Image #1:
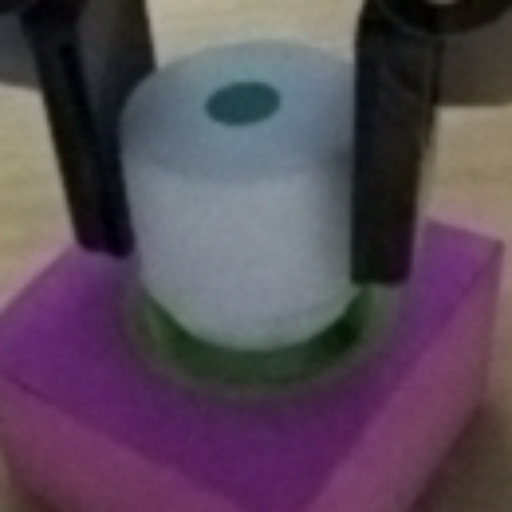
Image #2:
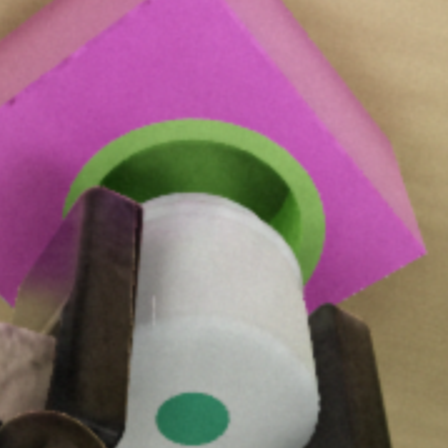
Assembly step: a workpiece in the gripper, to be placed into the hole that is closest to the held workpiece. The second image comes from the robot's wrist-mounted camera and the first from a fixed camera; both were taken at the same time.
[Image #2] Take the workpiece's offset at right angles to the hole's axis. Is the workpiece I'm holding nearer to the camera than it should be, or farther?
It's farther than it should be.

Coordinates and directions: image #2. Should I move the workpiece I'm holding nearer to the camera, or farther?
I should move it nearer.

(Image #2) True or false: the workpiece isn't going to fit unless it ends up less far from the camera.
True
